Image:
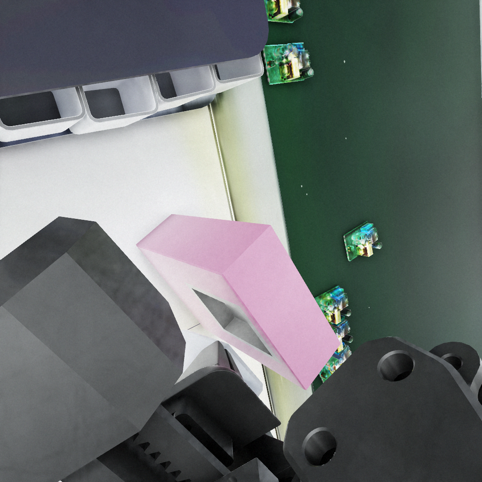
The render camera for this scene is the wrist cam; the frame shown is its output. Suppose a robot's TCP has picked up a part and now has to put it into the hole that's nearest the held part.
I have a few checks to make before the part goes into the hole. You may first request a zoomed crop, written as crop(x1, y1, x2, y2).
crop(150, 240, 320, 410)
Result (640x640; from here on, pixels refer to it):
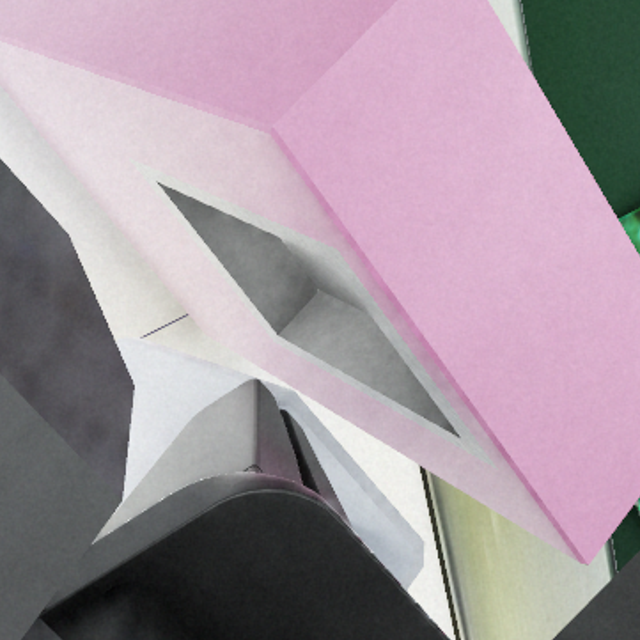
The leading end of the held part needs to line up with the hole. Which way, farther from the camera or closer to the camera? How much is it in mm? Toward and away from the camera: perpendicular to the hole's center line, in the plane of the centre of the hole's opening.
Closer, 10.4 mm
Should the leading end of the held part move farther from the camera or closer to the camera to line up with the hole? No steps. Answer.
Closer
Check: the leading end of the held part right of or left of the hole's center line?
Right
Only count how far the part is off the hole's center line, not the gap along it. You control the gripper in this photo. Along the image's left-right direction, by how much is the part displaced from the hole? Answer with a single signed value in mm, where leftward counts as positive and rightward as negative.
-9.6 mm
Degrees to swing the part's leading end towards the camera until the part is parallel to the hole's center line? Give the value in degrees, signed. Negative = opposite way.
4
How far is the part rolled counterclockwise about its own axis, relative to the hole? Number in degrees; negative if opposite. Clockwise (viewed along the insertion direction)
7
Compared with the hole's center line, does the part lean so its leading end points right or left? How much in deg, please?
Left, 3°
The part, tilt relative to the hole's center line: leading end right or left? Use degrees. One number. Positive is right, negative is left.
-3
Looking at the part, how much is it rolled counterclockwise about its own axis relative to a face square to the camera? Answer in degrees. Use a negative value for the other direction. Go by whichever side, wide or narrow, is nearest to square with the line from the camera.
-31
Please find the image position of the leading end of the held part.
(271, 432)
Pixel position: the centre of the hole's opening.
(300, 302)
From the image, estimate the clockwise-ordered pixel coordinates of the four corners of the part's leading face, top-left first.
(132, 330), (288, 383), (430, 548), (258, 470)
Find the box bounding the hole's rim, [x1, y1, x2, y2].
[155, 180, 462, 439]
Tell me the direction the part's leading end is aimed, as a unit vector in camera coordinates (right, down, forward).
[0.61, -0.65, 0.45]
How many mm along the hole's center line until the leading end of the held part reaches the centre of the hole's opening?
14.8 mm
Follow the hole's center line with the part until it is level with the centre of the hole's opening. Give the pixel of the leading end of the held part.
(337, 358)
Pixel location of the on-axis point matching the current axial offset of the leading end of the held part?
(231, 378)
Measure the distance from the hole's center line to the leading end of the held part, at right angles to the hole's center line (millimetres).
14.1 mm
